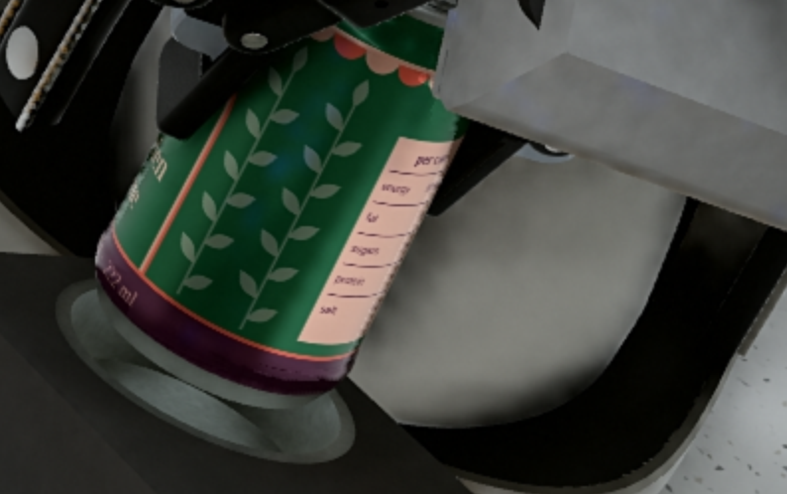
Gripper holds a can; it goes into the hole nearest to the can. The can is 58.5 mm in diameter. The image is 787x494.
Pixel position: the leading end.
(209, 337)
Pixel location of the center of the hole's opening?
(207, 368)
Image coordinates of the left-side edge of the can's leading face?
(97, 279)
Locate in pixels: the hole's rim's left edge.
(74, 302)
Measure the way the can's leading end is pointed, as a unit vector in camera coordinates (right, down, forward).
[-0.44, 0.81, 0.38]
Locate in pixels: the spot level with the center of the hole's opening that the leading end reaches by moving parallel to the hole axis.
(199, 356)
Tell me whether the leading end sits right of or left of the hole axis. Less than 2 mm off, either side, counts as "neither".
Left
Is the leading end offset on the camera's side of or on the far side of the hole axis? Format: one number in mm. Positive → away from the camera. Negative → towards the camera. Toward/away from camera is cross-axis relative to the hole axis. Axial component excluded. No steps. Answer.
4
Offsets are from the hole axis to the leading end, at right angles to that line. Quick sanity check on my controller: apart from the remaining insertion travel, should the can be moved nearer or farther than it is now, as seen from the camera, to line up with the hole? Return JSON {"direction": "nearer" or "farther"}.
{"direction": "nearer"}
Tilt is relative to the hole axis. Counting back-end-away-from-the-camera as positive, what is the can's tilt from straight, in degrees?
-2 degrees
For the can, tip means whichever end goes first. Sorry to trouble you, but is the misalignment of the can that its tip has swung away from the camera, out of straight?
Yes
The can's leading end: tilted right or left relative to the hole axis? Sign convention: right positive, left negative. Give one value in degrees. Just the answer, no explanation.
-1
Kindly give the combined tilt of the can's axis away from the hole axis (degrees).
2°
